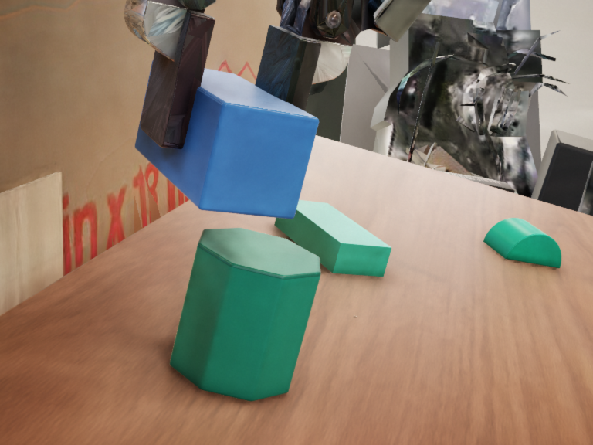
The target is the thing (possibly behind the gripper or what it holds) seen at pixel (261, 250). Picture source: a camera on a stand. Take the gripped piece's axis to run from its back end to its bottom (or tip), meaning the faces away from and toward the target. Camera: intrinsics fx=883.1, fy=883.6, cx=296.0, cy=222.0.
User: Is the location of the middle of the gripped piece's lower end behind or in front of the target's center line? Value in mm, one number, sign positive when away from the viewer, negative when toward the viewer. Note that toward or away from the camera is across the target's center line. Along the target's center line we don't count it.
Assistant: 2

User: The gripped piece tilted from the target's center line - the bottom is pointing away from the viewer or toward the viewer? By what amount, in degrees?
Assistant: 0°
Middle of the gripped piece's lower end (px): [208, 181]
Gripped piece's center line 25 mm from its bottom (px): [227, 100]
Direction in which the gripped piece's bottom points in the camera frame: [-0.24, 0.94, 0.26]
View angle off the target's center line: 72°
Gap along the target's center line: 16 mm
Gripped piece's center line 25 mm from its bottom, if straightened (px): [228, 100]
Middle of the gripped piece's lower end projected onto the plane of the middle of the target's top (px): [196, 231]
